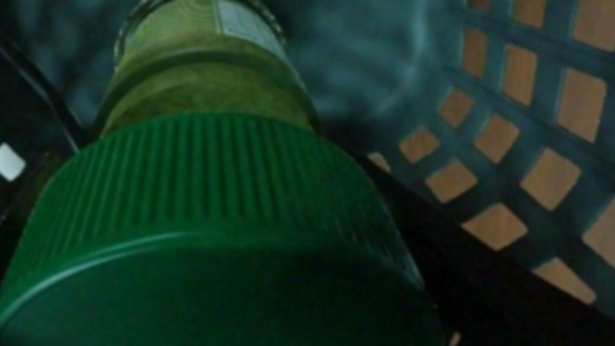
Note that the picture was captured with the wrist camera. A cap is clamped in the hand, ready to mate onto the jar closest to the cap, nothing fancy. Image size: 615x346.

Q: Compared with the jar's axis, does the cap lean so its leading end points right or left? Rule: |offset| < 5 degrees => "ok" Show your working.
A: Leading end at (209,251)
10 mm back along its center line: (211,311)
If it were straight, that would be at (210,306)
The difference has a component of 0.4 px right
At about 6.08 px/mm, that's 0.4 / 6.08 = 0.1 mm
Its tail end leans asin(0.1 / 10) = 1° that way, so its leading end points left
=> ok

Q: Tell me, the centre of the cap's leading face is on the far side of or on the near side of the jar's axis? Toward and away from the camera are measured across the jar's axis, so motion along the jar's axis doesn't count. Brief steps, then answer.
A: Leading end at (209,251), jar at (208,190)
Gap along the axis ≈ 20.7 mm
Pushed straight on, it lands at (207,174)
Its miss has a component of 15.1 px to the near side
Scale that way ≈ 3.37 px/mm
Offset = 15.1 / 3.37 = 4.5 mm
=> near side

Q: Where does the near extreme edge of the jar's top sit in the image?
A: (206,81)

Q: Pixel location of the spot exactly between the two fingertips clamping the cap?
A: (204,175)

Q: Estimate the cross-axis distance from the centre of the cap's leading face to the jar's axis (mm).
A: 4.5 mm
